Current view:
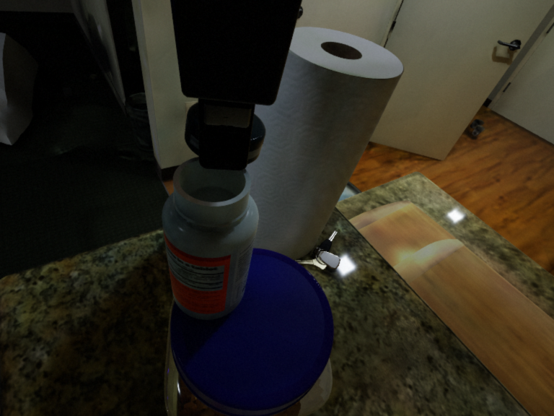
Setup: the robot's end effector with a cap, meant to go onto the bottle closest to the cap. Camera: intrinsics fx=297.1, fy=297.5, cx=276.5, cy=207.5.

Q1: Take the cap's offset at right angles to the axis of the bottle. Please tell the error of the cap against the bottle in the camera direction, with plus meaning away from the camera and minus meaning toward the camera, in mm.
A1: +22.7 mm
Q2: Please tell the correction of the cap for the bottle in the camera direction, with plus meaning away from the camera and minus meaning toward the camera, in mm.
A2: -22.7 mm
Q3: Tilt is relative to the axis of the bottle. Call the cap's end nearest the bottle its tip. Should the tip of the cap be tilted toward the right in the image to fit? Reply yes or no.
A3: yes
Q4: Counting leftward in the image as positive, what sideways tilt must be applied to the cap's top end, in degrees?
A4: 7.6°
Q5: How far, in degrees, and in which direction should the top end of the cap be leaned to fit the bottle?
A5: 7.6° to the left
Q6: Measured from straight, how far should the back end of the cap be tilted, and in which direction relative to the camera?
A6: 1.5°, toward the camera
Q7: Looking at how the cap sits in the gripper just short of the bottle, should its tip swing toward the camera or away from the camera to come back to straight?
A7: Its tip should swing 1.5° away from the camera.
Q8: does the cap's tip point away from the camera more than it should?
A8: no
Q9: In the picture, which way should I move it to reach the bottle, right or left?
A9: left
